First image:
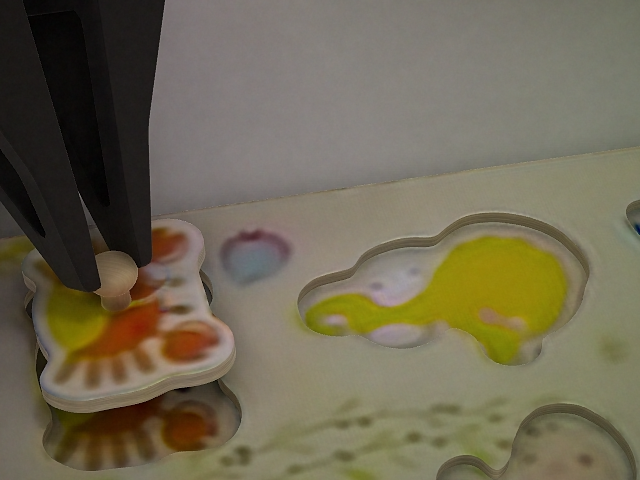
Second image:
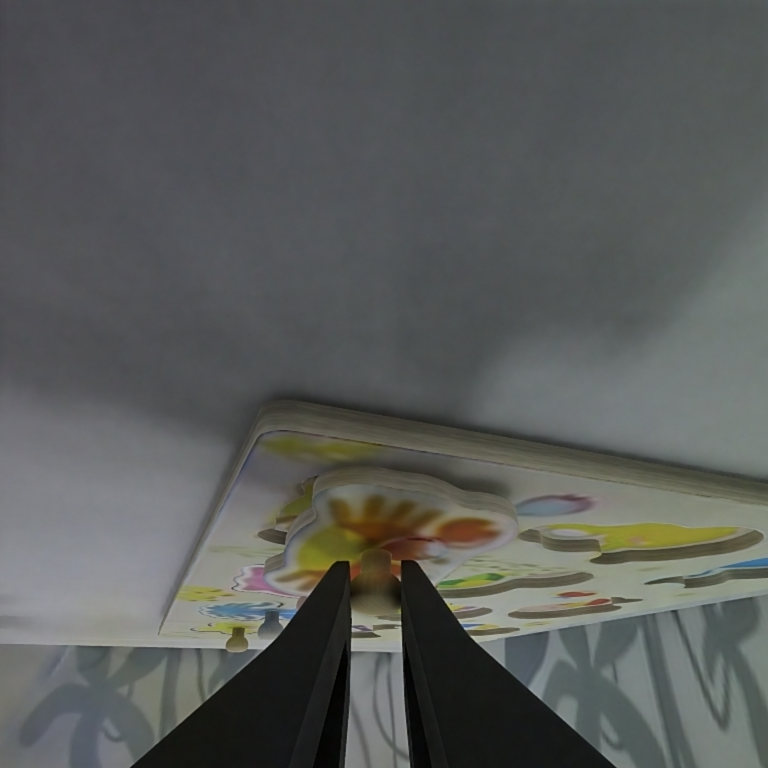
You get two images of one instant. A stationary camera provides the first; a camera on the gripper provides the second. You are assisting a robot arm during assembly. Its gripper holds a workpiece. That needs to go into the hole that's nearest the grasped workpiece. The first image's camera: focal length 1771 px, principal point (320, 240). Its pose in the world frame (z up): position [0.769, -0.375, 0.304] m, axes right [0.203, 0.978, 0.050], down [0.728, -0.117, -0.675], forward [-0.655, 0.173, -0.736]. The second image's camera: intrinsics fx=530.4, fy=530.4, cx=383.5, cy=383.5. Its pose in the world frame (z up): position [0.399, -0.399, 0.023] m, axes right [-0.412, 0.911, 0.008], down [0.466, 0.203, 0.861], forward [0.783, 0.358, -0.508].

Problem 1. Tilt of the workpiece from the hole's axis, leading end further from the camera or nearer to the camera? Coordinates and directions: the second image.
further

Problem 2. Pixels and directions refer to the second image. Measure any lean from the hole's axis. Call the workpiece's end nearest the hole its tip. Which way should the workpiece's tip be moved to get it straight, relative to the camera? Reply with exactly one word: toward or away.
toward

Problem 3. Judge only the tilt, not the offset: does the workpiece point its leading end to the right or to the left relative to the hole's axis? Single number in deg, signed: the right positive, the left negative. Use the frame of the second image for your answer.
0.6

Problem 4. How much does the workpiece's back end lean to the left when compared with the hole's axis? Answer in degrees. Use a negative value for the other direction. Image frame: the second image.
0.6

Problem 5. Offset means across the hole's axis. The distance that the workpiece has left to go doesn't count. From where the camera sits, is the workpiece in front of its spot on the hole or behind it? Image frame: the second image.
in front

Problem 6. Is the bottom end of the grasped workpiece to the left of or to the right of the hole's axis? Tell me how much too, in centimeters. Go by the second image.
right, 0.30 cm
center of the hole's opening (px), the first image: (131, 358)
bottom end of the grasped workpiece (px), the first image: (127, 315)
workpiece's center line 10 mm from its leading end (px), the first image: (121, 281)
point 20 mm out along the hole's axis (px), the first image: (128, 301)
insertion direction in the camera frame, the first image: [-0.05, 0.68, 0.74]
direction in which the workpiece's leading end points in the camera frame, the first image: [0.07, 0.77, 0.63]
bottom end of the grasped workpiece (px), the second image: (382, 542)
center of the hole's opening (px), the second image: (368, 521)
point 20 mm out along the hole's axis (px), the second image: (368, 611)
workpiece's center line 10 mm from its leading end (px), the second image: (381, 587)
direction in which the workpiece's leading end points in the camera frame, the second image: [0.00, -0.75, 0.66]
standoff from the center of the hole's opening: 0.66 cm
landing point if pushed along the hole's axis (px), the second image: (381, 513)
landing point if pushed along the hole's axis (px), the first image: (127, 333)
